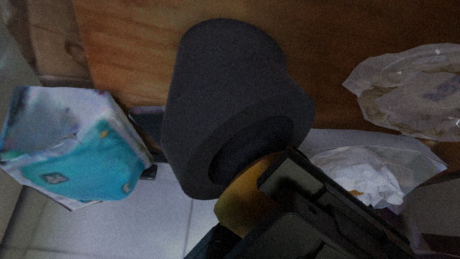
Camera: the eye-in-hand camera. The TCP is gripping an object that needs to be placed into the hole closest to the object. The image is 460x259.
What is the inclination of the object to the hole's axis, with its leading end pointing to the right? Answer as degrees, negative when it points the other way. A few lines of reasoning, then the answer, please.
Leading end at (249, 179)
20 mm back along its center line: (269, 202)
If it were straight, that would be at (266, 204)
The difference has a component of 3.4 px to the right
At about 1.59 px/mm, that's 3.4 / 1.59 = 2.1 mm
Its tail end leans asin(2.1 / 20) = 6° that way, so its leading end points to the left
Final answer: -6
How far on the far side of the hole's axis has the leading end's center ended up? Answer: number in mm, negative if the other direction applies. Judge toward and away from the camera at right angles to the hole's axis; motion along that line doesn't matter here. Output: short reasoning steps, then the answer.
Leading end at (249, 179), hole at (253, 152)
Gap along the axis ≈ 10.5 mm
Pushed straight in, it lands at (241, 167)
Its miss has a component of 5.4 px further from the camera
Scale that way ≈ 0.63 px/mm
Offset = 5.4 / 0.63 = 8.6 mm
Final answer: 8.6
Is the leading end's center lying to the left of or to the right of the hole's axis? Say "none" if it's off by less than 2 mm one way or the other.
left
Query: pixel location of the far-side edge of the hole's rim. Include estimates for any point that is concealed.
(263, 169)
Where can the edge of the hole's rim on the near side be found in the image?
(239, 130)
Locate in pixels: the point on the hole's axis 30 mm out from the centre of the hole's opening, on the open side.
(279, 189)
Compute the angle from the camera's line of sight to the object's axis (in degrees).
72
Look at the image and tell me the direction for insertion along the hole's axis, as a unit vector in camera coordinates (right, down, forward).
[-0.49, -0.70, 0.52]
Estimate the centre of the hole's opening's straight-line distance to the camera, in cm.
19.9 cm
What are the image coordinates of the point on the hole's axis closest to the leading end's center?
(261, 164)
